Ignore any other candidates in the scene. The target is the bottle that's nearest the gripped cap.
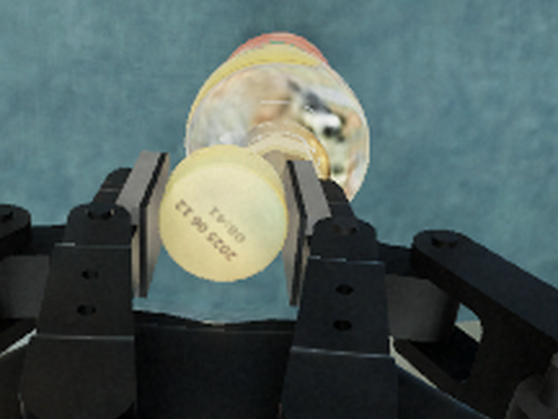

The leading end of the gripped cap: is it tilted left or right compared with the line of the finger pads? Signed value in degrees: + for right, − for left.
0
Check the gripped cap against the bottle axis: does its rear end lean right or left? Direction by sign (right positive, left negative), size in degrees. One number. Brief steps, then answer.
Leading end at (224, 202)
10 mm back along its center line: (223, 215)
If it were straight, that would be at (220, 215)
The difference has a component of 2.7 px right
At about 4.2 px/mm, that's 2.7 / 4.2 = 0.6 mm
Its rear end leans asin(0.6 / 10) = 3° that way, so its leading end points left
=> 3
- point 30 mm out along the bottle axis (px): (277, 225)
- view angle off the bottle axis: 17°
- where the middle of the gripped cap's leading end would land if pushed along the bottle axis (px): (229, 184)
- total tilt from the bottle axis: 4°
